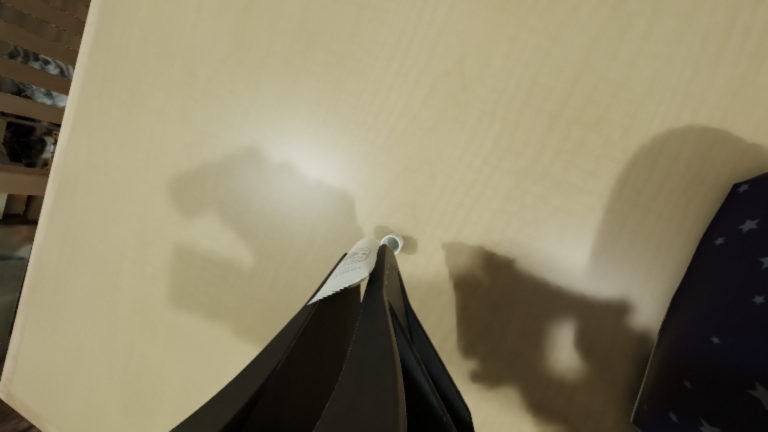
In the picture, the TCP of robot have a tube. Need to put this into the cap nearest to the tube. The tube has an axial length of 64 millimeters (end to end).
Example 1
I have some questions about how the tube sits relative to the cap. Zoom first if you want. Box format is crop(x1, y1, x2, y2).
crop(340, 190, 440, 290)
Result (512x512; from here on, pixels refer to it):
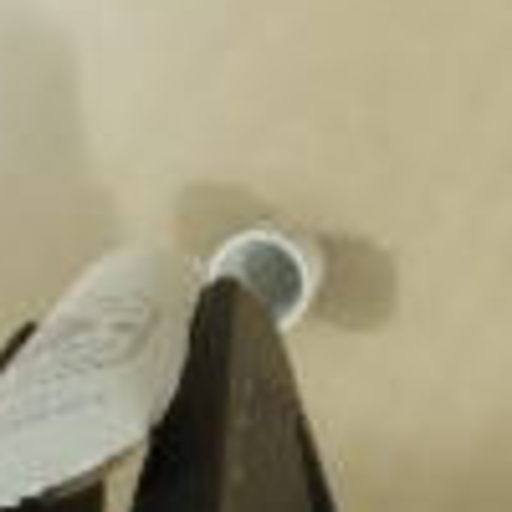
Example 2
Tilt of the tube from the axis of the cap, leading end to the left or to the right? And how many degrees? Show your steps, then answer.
Leading end at [183, 282]
50 mm back along its center line: [43, 443]
If it were straight, that would be at [27, 380]
The difference has a component of 14.3 px to the right
At about 12.45 px/mm, that's 14.3 / 12.45 = 1.1 mm
Its tail end leans asin(1.1 / 50) = 1° that way, so its leading end points to the left
So: 1 deg left
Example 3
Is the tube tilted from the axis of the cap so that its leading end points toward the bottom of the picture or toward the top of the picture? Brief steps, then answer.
Leading end at [183, 282]
50 mm back along its center line: [43, 443]
If it were straight, that would be at [27, 380]
The difference has a component of 62.5 px toward the bottom of the picture
At about 12.97 px/mm, that's 62.5 / 12.97 = 4.8 mm
Its tail end leans asin(4.8 / 50) = 6° that way, so its leading end points toward the top of the picture
So: up
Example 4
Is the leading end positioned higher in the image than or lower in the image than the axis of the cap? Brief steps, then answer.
Leading end at [183, 282], cap at [258, 283]
Gap along the axis ≈ 45.5 mm
Pushed straight in, it lands at [258, 234]
Its miss has a component of 48.4 px toward the top of the picture
Scale that way ≈ 6.86 px/mm
Offset = 48.4 / 6.86 = 7.1 mm
So: higher
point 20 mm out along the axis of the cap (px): [230, 306]
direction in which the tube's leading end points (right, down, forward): [0.19, -0.14, 0.97]
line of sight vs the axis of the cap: 14 deg
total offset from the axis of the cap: 7.0 mm
